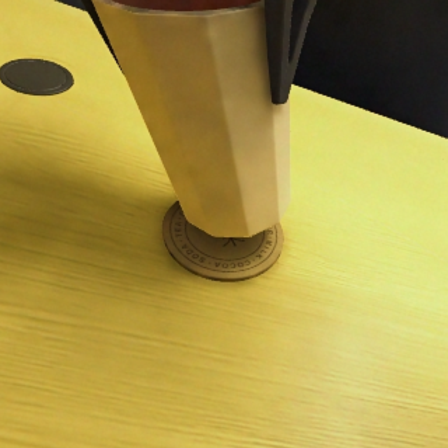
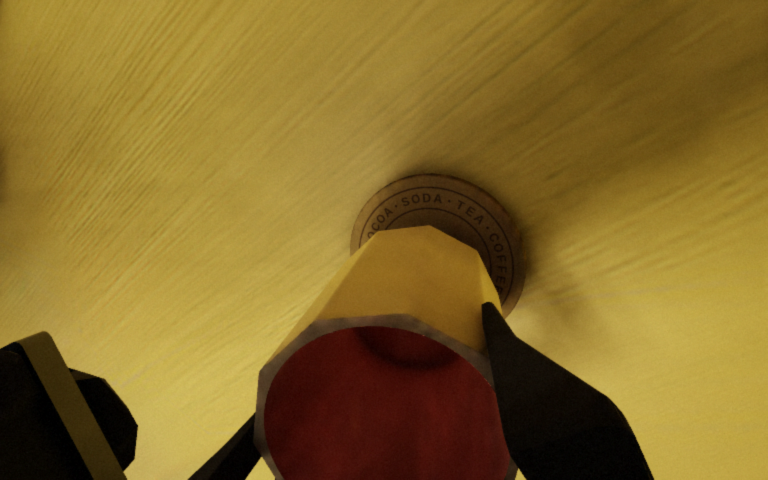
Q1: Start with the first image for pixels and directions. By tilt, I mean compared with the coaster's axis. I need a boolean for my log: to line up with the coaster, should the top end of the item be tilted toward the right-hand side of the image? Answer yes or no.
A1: yes
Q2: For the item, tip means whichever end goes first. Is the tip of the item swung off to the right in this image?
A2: Yes.
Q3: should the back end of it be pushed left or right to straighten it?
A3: right
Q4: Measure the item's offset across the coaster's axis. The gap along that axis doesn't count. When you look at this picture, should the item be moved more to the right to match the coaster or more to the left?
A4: left
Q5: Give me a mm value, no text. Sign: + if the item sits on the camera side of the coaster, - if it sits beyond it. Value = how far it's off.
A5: -4.6
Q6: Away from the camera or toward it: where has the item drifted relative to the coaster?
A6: Away from it
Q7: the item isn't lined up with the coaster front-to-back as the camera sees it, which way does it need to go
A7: forward, toward the camera
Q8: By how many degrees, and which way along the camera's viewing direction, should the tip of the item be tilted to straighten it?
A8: 5.8° away from the camera
